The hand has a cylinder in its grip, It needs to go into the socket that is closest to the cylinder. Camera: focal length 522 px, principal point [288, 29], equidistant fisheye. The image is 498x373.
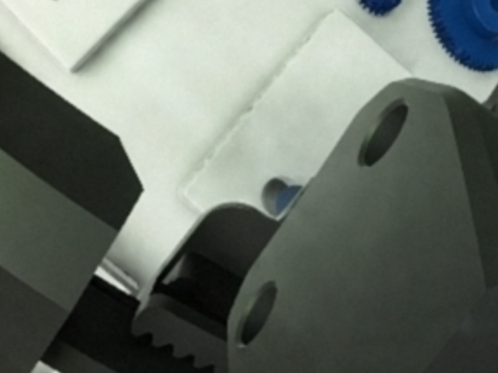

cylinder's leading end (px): [295, 205]
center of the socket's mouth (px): [282, 197]
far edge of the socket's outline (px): [302, 197]
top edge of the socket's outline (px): [282, 176]
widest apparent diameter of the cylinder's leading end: 42 px
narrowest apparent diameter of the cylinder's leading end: 40 px
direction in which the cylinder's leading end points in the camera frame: [-0.27, 0.19, 0.94]
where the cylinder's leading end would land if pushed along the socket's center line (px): [290, 205]

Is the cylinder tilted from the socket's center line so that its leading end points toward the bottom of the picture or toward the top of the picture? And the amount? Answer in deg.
Can't tell exactly from this view: probably between 34 degrees up and 1 degree up. A closer look or another angle would help.

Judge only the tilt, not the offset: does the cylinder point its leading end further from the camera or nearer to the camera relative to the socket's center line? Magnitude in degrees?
Unclear from this view: somewhere between 25 degrees nearer and 9 degrees further. A closer look or another angle would help.

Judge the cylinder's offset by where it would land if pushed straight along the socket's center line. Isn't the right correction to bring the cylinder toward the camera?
Yes
